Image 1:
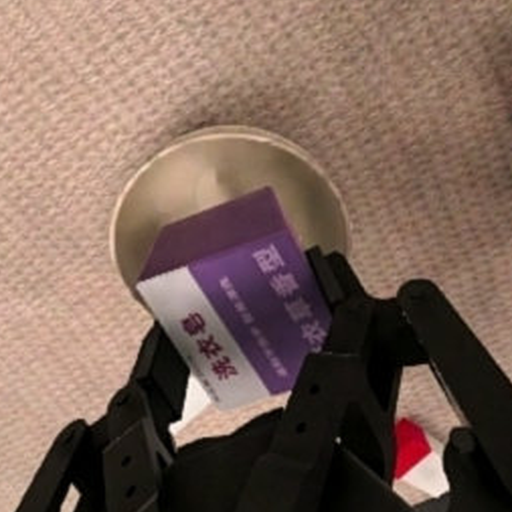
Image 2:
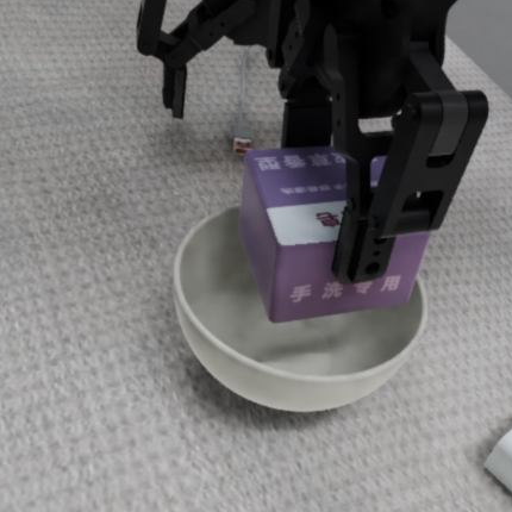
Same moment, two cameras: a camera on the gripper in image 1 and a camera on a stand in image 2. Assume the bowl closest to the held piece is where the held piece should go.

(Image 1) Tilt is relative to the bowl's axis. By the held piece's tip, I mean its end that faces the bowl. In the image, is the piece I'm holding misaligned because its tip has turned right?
Yes
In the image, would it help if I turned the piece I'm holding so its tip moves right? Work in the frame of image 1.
No
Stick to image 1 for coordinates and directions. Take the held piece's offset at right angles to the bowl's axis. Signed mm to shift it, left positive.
7.5 mm
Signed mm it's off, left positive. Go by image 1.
-7.5 mm
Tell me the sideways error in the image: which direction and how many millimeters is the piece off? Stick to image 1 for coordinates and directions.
Right, 7.5 mm
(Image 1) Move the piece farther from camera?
No
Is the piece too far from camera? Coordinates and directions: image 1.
Yes
